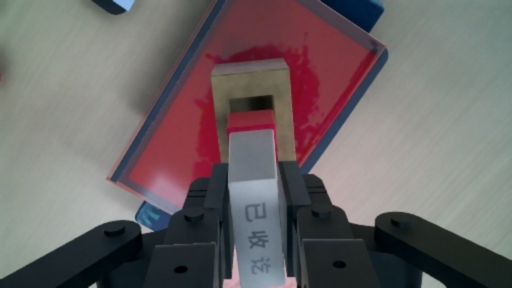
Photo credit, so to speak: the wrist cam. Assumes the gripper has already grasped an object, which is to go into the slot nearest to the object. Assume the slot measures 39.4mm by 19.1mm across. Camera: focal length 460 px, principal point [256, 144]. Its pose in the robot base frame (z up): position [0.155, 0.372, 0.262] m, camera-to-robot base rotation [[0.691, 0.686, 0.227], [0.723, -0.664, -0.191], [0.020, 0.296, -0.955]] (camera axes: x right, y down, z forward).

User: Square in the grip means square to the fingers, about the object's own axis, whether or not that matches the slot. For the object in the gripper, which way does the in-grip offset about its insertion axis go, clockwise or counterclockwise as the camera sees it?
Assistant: counterclockwise

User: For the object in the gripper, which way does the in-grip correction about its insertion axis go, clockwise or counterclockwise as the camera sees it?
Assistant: clockwise

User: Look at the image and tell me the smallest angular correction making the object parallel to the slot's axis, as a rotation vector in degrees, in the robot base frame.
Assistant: [-1, -1, 0]

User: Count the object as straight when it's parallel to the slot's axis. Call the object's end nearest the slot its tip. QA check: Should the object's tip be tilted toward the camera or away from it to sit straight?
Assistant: The tip should be tilted 2° away from the camera.

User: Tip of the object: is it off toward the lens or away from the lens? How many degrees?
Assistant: Toward the lens, 2°

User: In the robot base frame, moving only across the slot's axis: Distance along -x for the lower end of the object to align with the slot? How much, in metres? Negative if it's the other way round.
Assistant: 0.0032

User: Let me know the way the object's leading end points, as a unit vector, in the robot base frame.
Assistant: [-0.02, 0.02, -1.00]

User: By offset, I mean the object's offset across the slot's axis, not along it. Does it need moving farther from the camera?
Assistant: No.

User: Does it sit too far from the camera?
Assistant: Yes.

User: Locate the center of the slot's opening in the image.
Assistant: [254, 144]

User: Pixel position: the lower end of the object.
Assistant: [254, 155]

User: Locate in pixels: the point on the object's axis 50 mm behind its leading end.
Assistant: [257, 212]

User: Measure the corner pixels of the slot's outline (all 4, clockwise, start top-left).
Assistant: [225, 99], [273, 94], [281, 186], [236, 190]

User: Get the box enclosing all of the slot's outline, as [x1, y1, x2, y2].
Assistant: [225, 94, 281, 190]

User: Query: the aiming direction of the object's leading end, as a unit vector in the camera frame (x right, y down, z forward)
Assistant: [-0.02, -0.33, 0.95]

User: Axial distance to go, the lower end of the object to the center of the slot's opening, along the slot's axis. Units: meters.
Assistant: 0.0017 m

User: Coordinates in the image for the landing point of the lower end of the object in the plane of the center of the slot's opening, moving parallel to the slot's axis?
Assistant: [254, 153]
